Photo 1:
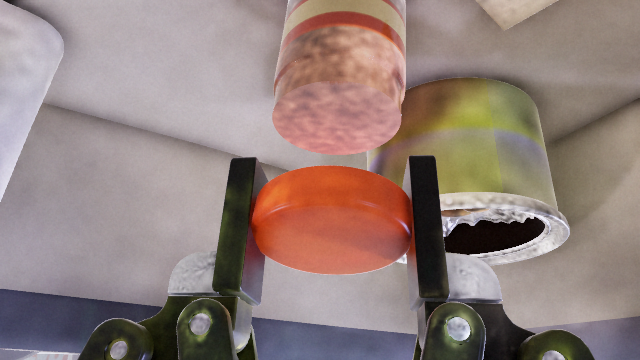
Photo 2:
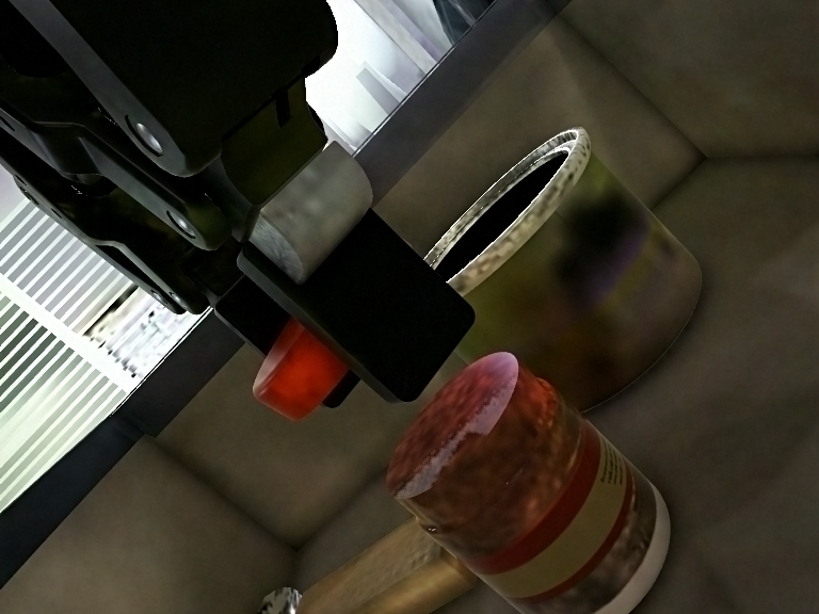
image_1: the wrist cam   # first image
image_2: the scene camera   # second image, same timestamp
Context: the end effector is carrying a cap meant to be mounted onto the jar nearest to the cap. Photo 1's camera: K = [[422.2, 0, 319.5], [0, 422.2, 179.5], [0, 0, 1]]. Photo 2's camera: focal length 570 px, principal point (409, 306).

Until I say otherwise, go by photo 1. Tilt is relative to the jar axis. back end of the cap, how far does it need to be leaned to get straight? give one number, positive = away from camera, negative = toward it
+9°
